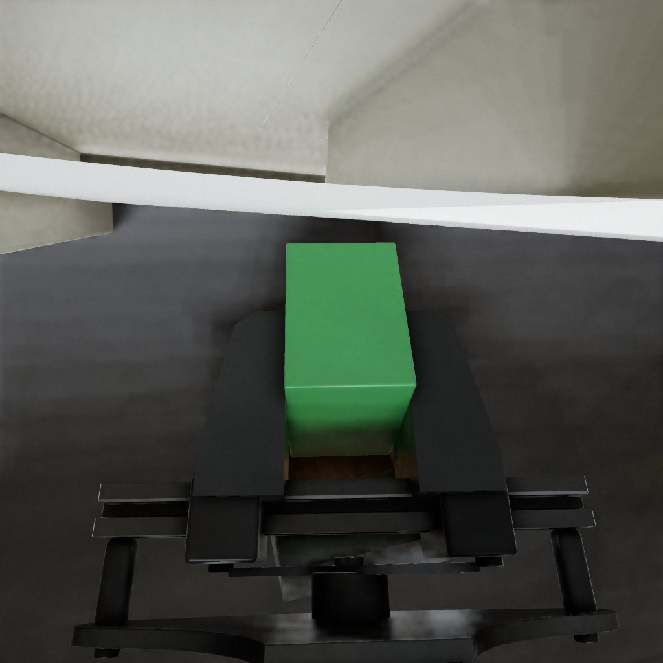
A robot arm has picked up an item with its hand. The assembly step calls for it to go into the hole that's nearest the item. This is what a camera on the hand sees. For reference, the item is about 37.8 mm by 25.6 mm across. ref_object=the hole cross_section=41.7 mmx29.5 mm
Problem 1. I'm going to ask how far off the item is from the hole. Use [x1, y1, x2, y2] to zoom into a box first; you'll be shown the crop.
[160, 230, 470, 540]
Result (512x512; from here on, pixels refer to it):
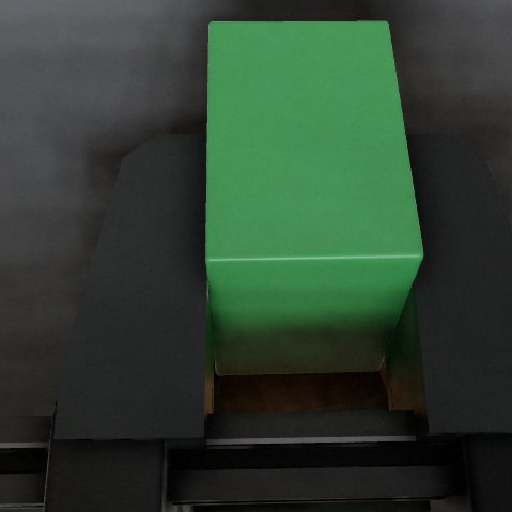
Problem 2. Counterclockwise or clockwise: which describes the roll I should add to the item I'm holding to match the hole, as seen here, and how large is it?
Counterclockwise, 11°.
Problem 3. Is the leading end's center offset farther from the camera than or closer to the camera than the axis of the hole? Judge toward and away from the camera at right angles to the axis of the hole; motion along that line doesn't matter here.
Farther
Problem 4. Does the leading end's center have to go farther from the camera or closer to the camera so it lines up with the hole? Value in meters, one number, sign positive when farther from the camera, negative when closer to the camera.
-0.0024
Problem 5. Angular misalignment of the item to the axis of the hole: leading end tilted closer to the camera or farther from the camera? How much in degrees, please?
Farther, 8°
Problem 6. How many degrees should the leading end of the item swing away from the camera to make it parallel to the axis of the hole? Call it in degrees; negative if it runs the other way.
-8
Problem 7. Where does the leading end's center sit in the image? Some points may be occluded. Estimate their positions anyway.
(292, 264)
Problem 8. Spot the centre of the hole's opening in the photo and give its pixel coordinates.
(289, 296)
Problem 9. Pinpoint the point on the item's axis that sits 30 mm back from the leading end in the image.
(302, 165)
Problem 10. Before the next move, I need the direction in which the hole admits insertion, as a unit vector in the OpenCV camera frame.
[-0.05, 0.67, 0.74]
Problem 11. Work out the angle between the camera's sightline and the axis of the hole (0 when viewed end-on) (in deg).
33°
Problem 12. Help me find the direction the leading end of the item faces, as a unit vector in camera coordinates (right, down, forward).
[-0.04, 0.56, 0.83]
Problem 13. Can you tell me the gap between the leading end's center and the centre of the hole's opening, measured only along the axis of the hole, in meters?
0.0057 m
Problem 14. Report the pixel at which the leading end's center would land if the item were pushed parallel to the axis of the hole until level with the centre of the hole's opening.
(290, 284)
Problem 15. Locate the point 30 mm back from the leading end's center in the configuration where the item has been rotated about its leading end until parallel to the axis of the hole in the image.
(304, 141)
